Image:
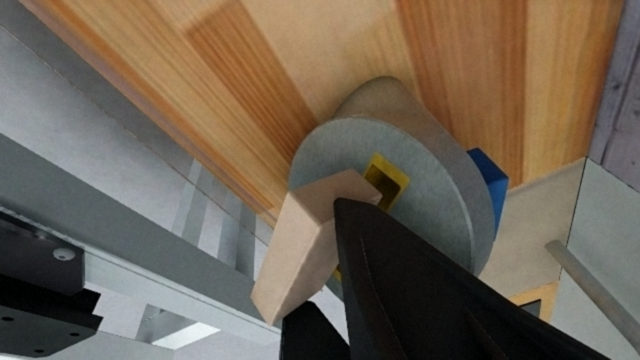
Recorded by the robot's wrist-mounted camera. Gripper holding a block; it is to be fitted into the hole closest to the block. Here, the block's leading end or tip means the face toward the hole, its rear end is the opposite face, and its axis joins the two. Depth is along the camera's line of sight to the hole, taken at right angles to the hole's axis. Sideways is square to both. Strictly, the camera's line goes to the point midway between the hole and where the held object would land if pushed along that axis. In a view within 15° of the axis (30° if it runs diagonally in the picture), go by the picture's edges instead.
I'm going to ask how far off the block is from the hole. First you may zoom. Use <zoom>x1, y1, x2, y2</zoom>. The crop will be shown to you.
<zoom>230, 80, 460, 310</zoom>
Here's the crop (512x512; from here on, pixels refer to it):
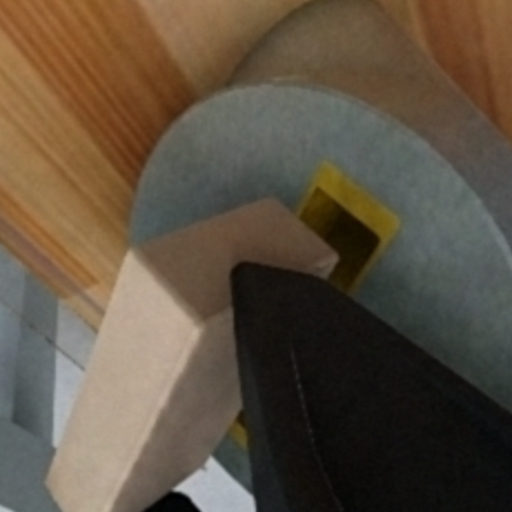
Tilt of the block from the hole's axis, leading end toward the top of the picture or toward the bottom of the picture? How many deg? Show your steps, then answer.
Leading end at (235, 349)
20 mm back along its center line: (147, 401)
If it were straight, that would be at (147, 400)
The difference has a component of 0.6 px toward the bottom of the picture
At about 6.82 px/mm, that's 0.6 / 6.82 = 0.1 mm
Its rear end leans asin(0.1 / 20) = 0° that way
Answer: 0°
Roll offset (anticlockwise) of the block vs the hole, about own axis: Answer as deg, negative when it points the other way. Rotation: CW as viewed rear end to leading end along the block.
-1
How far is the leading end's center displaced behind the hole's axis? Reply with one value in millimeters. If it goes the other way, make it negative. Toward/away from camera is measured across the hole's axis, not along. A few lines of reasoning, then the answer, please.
Leading end at (235, 349), hole at (279, 325)
Gap along the axis ≈ 17.3 mm
Pushed straight in, it lands at (295, 314)
Its miss has a component of 19.9 px toward the viewer
Scale that way ≈ 3.68 px/mm
Offset = 19.9 / 3.68 = 5.4 mm
Answer: -5.4
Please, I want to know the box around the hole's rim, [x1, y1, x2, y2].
[206, 185, 383, 436]
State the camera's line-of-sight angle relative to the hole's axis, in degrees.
45°
